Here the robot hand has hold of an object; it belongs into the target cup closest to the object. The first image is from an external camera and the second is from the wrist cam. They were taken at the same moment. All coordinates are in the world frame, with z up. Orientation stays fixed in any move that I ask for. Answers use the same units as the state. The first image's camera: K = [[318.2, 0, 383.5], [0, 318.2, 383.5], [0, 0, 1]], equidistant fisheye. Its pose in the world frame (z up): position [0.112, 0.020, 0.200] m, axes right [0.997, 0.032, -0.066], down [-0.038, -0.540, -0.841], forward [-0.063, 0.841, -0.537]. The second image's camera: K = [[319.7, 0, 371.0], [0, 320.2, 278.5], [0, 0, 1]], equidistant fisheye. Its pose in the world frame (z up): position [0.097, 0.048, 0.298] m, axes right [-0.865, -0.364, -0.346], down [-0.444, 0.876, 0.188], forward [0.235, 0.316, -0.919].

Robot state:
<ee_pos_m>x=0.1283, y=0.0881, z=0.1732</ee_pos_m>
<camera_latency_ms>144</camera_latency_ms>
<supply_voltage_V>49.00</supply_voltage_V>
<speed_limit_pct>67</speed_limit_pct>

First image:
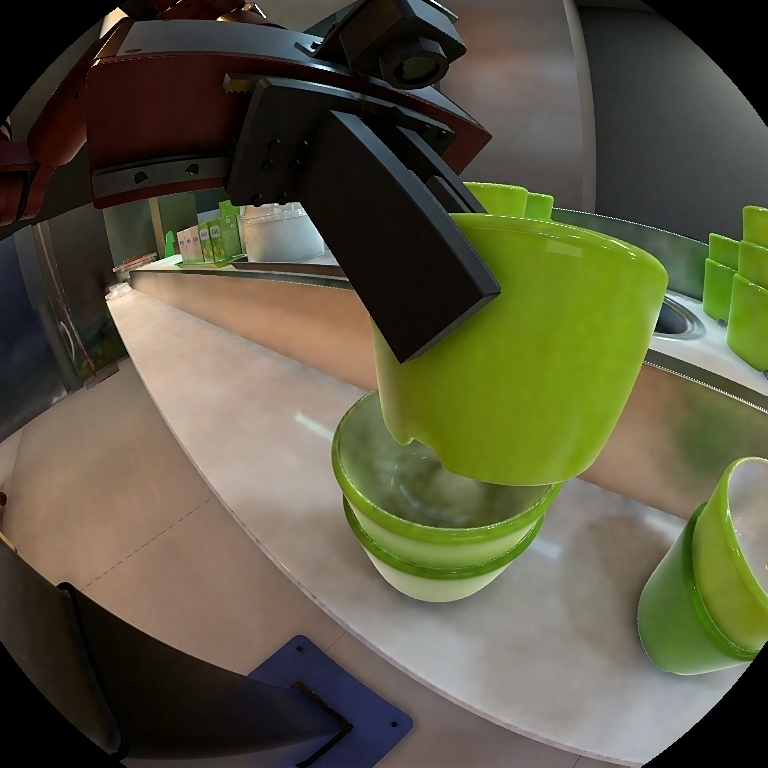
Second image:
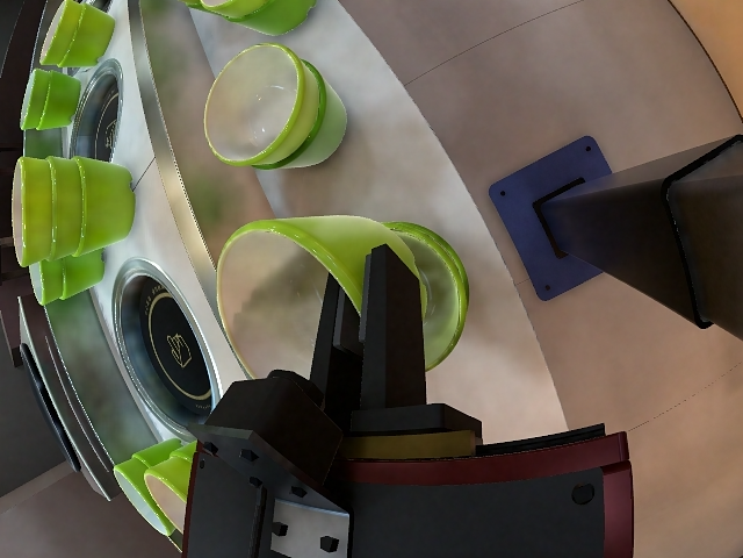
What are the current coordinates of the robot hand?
x=0.1283, y=0.0881, z=0.1732
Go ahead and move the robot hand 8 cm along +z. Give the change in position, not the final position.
x=0.0000, y=0.0000, z=0.0800
